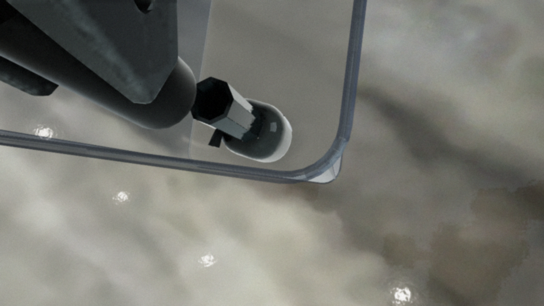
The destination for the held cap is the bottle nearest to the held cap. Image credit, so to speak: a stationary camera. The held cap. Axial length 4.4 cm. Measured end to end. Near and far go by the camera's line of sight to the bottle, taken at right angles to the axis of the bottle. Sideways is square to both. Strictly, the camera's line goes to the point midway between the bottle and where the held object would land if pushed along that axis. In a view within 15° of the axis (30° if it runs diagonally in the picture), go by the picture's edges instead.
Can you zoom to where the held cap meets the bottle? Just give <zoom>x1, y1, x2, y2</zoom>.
<zoom>70, 30, 250, 210</zoom>
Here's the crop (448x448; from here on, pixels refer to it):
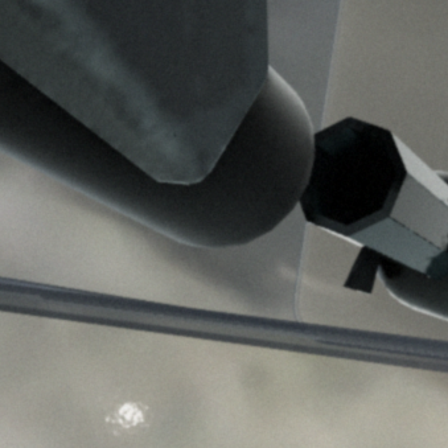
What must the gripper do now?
Tilt the held cap's back end 5° down in the image, pivoting on its leading end. Shift the held cap 5.4 mm up in the image and 3.6 mm towards the camera. Then slide it straight on.
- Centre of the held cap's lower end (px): (225, 157)
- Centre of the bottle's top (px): (348, 176)
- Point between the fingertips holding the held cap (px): (97, 125)
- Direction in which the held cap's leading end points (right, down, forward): [0.17, 0.18, 0.97]
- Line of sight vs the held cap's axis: 36°
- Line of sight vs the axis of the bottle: 27°
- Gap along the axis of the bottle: 19.2 mm
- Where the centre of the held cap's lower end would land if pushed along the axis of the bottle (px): (305, 198)
